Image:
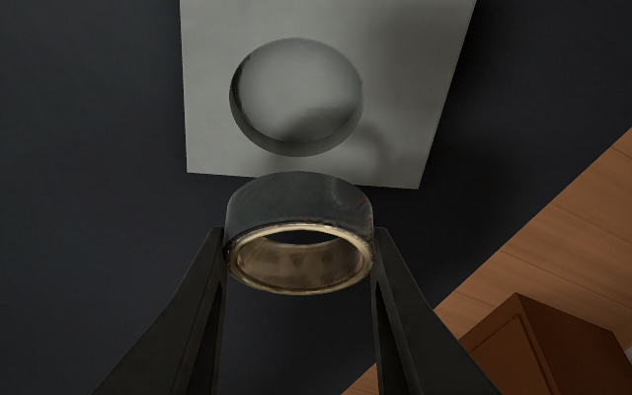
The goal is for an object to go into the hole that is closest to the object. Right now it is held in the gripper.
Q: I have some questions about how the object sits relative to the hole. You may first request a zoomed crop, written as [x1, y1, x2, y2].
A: [80, 40, 420, 380]
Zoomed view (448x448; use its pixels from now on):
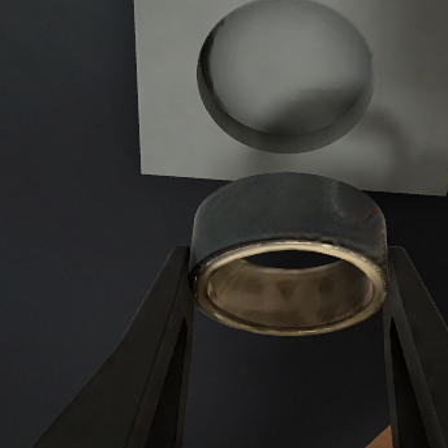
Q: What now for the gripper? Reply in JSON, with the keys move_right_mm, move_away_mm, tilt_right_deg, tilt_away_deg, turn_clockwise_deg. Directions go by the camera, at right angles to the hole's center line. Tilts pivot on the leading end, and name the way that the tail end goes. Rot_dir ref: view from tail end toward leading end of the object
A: {"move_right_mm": -0.2, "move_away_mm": -17.5, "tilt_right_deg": 1, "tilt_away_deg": -15, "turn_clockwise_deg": 0}
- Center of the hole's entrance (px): (286, 81)
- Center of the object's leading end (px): (290, 230)
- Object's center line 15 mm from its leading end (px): (289, 286)
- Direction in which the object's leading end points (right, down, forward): [-0.01, -0.81, 0.58]
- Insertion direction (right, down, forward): [-0.04, -0.63, 0.77]
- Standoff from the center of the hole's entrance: 40.3 mm
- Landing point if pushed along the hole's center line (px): (288, 136)
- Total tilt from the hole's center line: 15.1°
